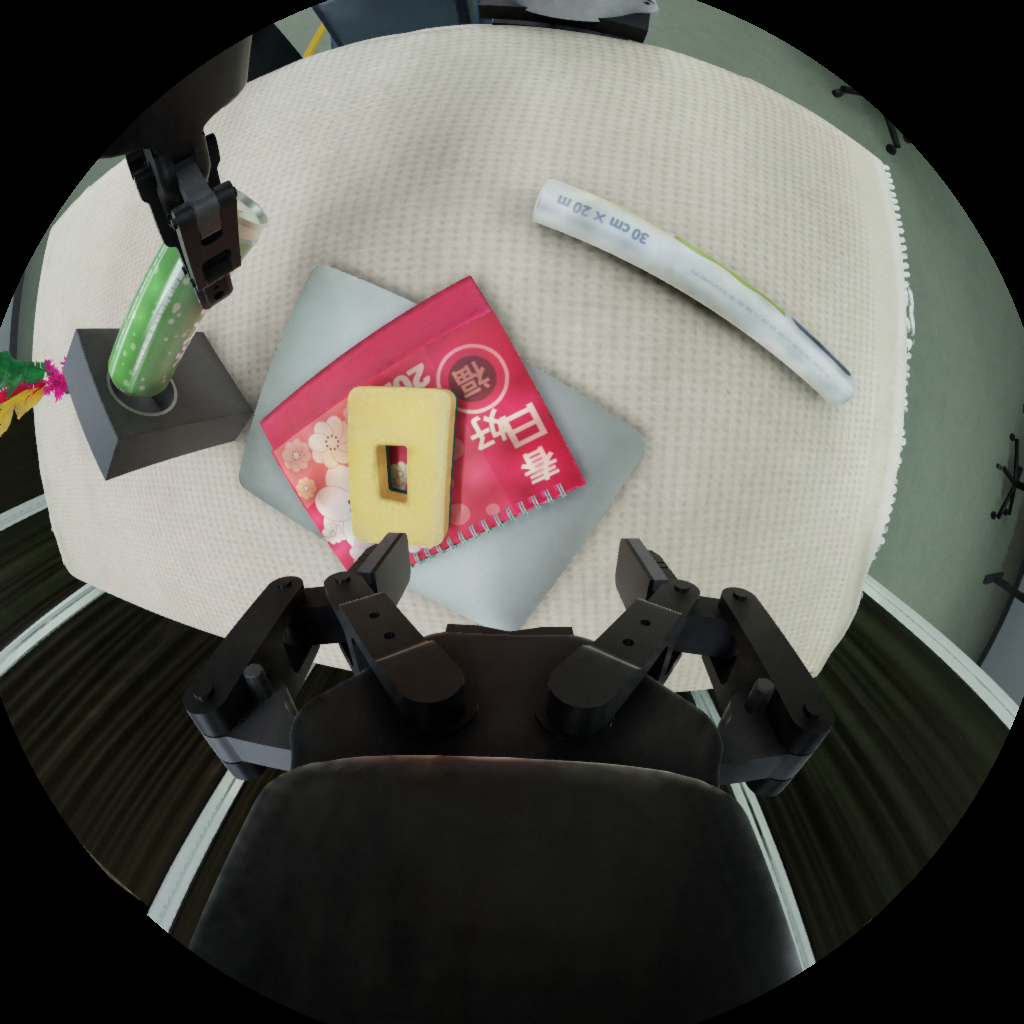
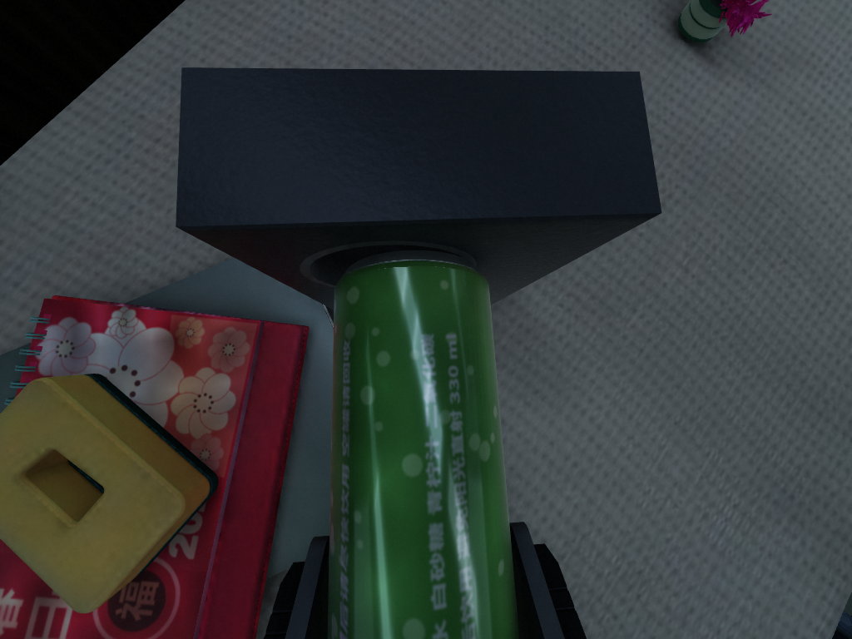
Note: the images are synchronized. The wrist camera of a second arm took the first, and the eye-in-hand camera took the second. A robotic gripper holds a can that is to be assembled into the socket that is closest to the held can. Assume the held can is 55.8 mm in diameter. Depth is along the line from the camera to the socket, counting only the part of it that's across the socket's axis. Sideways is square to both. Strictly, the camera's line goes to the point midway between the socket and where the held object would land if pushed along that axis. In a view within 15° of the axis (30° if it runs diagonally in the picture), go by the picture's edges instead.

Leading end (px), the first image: (137, 375)
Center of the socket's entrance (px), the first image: (142, 384)
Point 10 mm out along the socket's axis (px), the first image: (147, 374)
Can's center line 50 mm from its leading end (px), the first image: (161, 321)
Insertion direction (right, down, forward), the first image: [-0.79, 0.58, 0.22]
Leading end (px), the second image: (412, 276)
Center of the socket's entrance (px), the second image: (391, 273)
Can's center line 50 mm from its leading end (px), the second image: (416, 413)
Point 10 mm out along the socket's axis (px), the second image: (393, 298)
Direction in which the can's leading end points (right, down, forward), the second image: [-0.04, -0.98, 0.18]
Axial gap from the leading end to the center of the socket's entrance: 2.3 mm
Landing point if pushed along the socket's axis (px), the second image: (411, 270)
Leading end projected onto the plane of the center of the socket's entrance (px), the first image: (136, 378)

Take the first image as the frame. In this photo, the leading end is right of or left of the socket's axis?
Left

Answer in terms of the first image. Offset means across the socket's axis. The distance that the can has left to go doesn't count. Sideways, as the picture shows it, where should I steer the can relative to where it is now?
Further right

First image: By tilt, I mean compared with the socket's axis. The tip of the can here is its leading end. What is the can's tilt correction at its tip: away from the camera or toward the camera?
The tip needs 4° toward the camera.

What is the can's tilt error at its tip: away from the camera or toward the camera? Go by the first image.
The tip is off by 4° away from the camera.

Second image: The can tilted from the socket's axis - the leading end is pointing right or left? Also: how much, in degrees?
Right, 1°

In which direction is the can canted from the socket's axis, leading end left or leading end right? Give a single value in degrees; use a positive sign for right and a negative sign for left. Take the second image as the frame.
1
